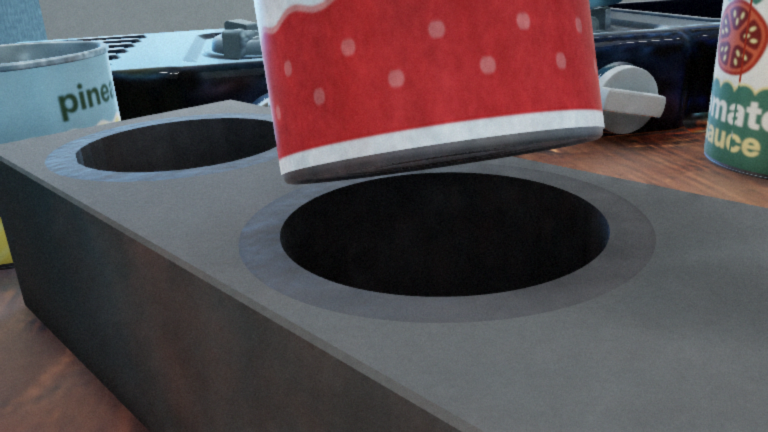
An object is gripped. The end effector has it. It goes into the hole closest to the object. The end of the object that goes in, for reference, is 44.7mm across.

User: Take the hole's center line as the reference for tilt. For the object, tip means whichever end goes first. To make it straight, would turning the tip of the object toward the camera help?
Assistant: No

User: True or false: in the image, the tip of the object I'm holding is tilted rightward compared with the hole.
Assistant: True

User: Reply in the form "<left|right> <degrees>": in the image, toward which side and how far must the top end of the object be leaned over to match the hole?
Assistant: right 7

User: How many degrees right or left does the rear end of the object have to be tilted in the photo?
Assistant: 7° right.
